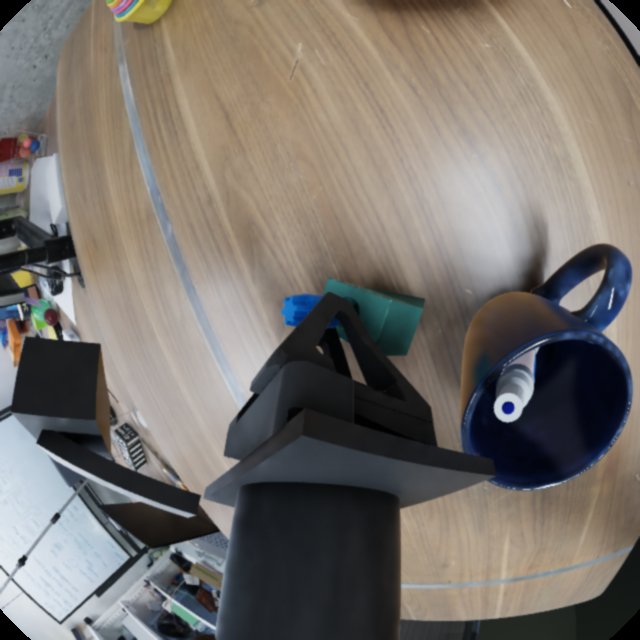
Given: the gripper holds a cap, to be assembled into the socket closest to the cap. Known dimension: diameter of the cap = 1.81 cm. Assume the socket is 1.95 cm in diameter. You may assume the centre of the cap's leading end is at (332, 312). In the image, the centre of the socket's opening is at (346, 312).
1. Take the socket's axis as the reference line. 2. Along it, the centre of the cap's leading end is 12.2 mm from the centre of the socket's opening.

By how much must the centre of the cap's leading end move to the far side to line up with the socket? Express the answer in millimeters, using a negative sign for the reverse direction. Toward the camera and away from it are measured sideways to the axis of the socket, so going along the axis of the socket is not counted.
0
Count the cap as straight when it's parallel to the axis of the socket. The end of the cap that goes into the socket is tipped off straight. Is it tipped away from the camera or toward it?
toward
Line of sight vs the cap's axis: 50°
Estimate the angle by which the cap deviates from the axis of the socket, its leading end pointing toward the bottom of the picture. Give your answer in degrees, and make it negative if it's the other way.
-5
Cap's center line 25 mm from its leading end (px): (294, 310)
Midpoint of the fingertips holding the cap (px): (330, 310)
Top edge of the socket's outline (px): (348, 296)
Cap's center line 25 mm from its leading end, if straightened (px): (297, 306)
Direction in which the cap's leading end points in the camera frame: [0.79, 0.02, 0.61]
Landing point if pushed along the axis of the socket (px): (346, 314)
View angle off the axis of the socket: 42°
